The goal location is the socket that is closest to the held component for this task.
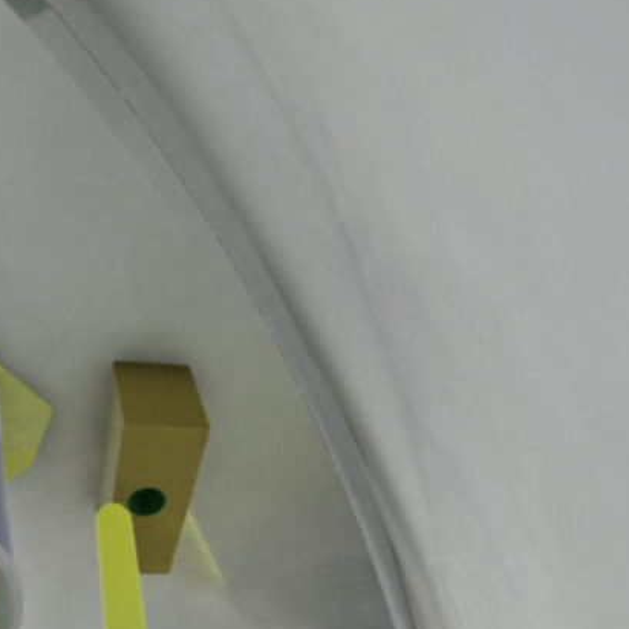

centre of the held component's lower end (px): [112, 511]
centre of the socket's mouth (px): [146, 502]
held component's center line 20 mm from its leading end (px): [117, 561]
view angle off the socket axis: 46°

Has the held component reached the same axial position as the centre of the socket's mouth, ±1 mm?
no
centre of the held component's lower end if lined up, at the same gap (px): [154, 547]
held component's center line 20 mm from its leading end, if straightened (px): [117, 561]

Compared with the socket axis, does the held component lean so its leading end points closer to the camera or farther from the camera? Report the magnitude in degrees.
1° farther

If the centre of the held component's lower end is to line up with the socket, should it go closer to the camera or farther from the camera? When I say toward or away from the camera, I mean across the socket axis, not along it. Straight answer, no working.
farther

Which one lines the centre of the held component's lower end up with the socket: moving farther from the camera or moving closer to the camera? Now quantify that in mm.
20.1 mm farther
